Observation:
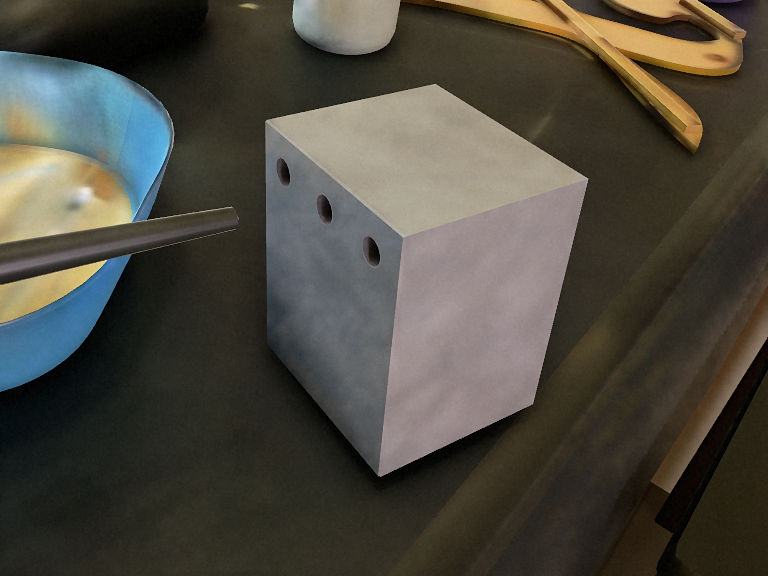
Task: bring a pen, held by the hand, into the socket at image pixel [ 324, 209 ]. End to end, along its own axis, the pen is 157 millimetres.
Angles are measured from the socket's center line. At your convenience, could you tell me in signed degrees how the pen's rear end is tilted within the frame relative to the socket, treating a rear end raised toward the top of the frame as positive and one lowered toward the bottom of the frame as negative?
+4°
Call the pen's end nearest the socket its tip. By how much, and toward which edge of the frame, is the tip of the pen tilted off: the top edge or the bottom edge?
4° toward the bottom edge
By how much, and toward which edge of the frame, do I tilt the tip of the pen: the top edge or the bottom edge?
4° toward the top edge
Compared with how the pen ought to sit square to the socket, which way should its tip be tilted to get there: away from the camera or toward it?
Toward it
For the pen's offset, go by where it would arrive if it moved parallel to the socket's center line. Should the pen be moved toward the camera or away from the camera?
away from the camera
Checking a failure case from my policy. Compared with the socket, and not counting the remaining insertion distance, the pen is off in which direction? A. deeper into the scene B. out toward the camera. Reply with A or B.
B
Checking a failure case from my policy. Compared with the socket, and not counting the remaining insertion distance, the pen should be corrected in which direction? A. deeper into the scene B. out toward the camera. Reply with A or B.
A
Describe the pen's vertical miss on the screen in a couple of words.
Too far up
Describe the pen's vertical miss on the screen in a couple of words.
Too far up
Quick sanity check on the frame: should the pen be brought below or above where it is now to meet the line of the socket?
Below
